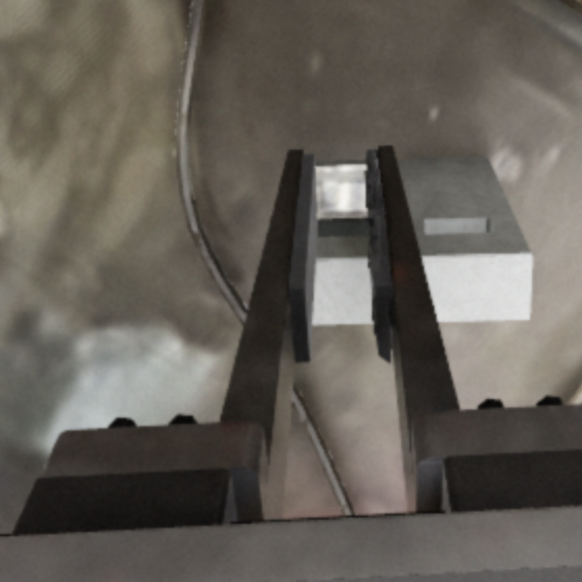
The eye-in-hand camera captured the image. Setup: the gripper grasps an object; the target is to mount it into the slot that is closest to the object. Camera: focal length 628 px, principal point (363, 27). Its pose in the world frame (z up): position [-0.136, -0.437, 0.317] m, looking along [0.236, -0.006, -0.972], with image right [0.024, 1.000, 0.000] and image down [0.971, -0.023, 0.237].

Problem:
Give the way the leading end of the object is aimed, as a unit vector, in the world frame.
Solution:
[0.94, 0.02, 0.34]
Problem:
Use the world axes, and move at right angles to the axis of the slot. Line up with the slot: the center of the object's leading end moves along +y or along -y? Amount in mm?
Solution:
+y, 0.3 mm
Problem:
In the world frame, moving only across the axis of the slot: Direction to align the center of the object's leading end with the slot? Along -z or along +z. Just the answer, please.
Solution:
-z
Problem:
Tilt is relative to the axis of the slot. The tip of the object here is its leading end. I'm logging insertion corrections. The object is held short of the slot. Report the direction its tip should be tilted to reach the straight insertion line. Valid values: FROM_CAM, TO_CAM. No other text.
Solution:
FROM_CAM
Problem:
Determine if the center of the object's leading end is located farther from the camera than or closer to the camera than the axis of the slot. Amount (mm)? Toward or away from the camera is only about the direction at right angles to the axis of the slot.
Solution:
Closer, 6.3 mm
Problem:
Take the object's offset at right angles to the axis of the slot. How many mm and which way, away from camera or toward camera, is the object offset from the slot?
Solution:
6.3 mm toward the camera.
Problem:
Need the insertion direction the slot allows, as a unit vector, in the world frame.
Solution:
[1.00, 0.00, 0.00]
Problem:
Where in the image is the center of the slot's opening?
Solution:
(345, 228)
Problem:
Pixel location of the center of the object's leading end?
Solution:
(343, 216)
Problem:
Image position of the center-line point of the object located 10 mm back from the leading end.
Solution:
(341, 177)
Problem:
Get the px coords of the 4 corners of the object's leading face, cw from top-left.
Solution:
(313, 216), (373, 213), (373, 217), (312, 219)
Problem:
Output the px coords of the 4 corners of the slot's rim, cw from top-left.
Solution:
(312, 222), (379, 220), (380, 235), (310, 237)
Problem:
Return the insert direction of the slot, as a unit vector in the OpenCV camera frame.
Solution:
[0.02, 0.97, 0.24]
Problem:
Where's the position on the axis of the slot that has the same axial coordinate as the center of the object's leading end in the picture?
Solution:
(344, 204)
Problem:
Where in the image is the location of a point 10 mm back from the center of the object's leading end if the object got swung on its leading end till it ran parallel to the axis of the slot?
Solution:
(341, 181)
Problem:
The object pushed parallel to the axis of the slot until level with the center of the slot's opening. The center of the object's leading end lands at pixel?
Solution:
(343, 241)
